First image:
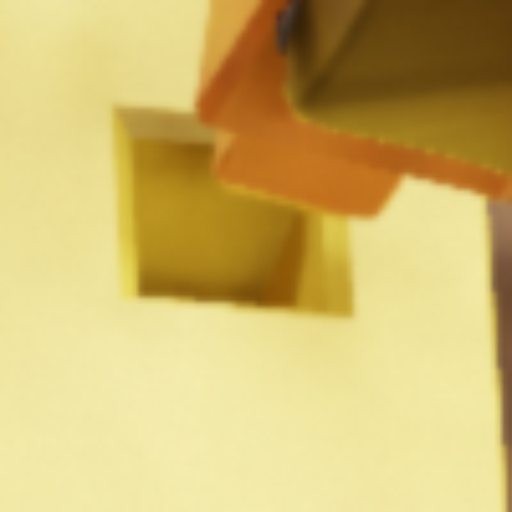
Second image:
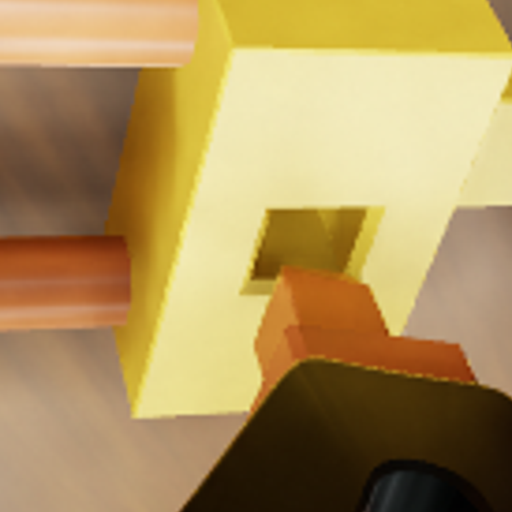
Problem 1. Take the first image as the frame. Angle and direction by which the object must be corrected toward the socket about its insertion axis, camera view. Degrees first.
8° counterclockwise
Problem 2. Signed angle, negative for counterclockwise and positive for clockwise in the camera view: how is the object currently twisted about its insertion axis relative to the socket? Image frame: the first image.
8°
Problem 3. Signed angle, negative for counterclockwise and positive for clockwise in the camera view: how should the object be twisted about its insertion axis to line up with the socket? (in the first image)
-8°
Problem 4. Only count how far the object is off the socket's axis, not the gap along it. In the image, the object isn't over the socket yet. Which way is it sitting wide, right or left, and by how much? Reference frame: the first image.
Right, 1.3 mm
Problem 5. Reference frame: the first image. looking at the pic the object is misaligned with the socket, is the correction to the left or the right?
to the left
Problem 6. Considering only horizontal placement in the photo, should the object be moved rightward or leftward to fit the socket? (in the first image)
It should be moved leftward.
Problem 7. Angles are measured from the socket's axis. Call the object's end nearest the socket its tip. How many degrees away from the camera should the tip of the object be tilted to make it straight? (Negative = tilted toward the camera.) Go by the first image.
-7°
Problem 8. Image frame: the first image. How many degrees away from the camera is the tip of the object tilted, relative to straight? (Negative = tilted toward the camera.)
7°
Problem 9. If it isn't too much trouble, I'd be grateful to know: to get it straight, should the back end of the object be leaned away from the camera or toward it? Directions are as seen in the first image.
Away
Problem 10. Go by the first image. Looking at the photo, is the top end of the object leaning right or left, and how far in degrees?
Right, 6°
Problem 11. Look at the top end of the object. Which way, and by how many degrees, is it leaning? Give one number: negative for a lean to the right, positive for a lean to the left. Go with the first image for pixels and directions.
-6°
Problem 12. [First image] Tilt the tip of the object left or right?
Right
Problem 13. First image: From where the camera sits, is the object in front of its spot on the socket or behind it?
behind
